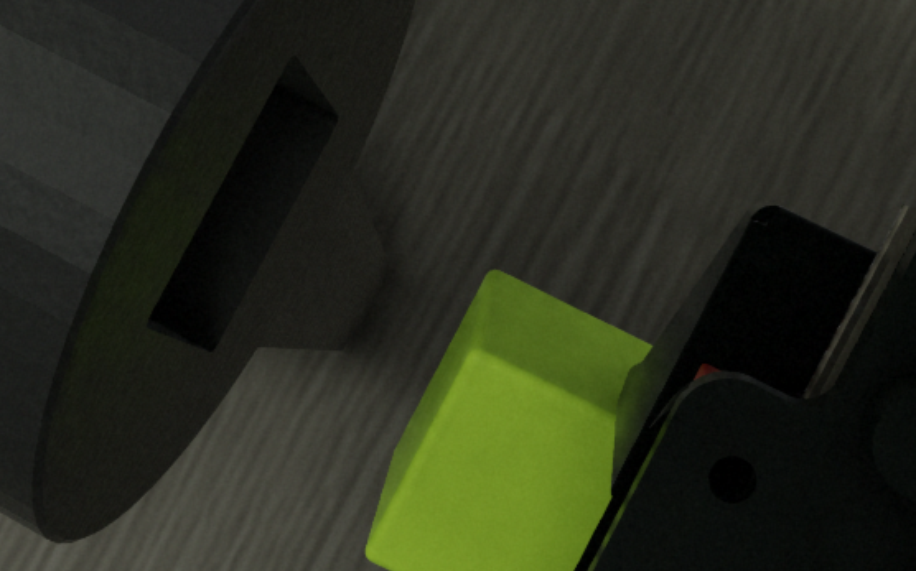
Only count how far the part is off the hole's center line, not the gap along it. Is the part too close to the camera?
No.
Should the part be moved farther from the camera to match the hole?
No
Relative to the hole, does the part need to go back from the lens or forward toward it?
Forward toward the lens, 1.2 mm.
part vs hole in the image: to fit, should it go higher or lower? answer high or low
high
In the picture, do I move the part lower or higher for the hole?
Move it higher in the picture.
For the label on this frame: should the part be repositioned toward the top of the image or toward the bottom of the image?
Top
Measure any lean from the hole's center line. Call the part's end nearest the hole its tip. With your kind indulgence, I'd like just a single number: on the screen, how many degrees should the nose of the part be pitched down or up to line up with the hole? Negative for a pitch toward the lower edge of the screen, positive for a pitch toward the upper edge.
+2°
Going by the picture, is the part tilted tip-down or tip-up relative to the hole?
tip-down
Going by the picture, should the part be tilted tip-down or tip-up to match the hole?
tip-up
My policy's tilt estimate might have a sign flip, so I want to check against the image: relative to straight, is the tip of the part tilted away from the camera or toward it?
The tip is tilted toward the camera.
